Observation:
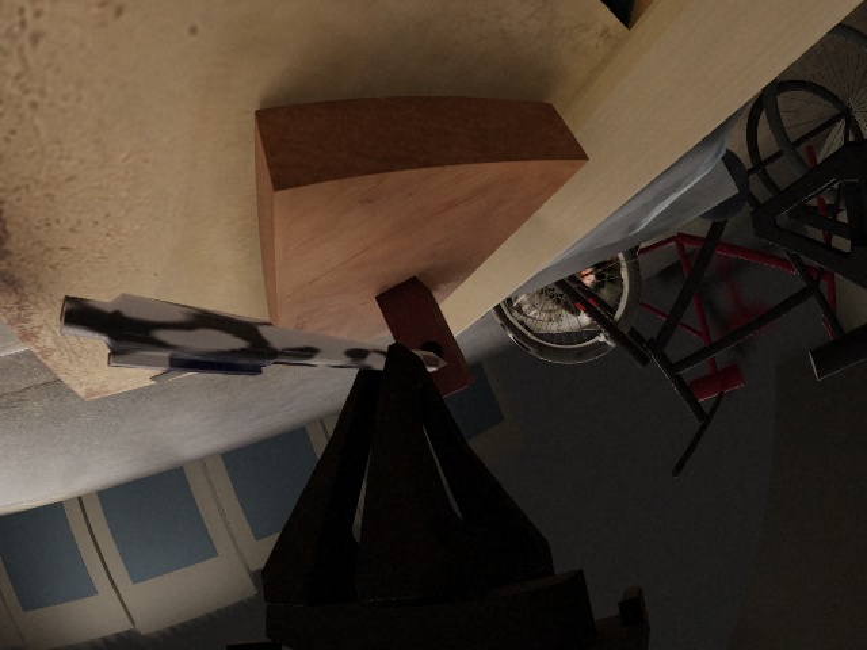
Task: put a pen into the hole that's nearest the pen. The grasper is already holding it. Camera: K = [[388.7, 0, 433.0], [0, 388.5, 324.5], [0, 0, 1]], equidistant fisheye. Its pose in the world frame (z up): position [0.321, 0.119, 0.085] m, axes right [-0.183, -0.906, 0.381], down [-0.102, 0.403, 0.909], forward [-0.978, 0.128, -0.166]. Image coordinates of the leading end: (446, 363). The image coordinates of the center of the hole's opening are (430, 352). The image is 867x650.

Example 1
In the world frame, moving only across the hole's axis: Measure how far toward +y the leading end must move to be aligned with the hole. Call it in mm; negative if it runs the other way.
4.8
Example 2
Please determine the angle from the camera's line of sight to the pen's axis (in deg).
24°
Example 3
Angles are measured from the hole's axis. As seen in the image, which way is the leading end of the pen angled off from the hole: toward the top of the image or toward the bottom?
bottom
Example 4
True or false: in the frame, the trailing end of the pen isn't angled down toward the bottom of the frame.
True
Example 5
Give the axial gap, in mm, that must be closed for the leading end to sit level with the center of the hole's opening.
Can't tell exactly when looking along the axis: roughly 0 to 6 mm. A side view would help.
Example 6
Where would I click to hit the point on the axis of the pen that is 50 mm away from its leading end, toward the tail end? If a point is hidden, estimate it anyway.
(382, 357)
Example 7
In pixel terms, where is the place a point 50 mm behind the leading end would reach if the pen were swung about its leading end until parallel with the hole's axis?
(421, 363)
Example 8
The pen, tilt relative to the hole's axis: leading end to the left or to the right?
Right
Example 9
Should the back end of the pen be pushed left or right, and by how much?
Right, 15°
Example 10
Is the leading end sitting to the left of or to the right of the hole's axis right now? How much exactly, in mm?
Right, 7.3 mm
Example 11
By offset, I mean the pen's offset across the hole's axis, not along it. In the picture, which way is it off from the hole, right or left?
right
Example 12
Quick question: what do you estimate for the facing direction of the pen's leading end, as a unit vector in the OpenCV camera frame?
[0.43, 0.13, 0.89]
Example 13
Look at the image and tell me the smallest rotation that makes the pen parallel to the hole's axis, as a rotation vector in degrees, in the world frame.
[0, -8, -13]
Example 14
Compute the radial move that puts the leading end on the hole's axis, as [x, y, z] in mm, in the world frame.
[0.0, 4.8, -7.4]
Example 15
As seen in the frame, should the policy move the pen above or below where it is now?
Above
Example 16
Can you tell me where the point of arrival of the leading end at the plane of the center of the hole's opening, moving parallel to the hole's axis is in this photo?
(447, 363)
